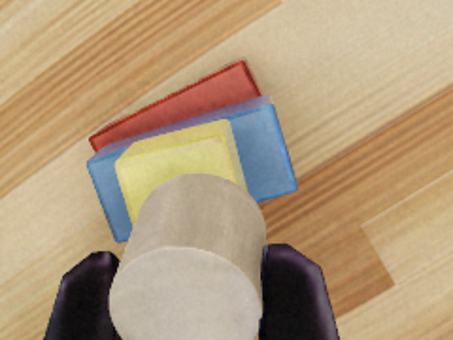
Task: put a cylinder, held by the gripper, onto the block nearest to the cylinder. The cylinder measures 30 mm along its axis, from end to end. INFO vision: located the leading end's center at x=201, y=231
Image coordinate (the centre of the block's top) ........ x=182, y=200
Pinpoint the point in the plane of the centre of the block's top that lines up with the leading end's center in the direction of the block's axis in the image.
x=209, y=197
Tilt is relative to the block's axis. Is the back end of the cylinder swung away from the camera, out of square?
Yes
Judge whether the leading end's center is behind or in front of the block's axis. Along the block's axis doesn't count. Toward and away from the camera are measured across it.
In front
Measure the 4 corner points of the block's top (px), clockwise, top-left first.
x=111, y=162, x=224, y=134, x=251, y=238, x=142, y=263
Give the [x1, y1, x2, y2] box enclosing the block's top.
[111, 134, 251, 263]
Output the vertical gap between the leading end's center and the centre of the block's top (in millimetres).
28.4 mm
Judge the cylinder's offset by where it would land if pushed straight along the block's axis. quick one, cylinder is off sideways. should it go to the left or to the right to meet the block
to the left
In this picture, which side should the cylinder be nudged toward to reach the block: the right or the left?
It should be nudged toward the left.
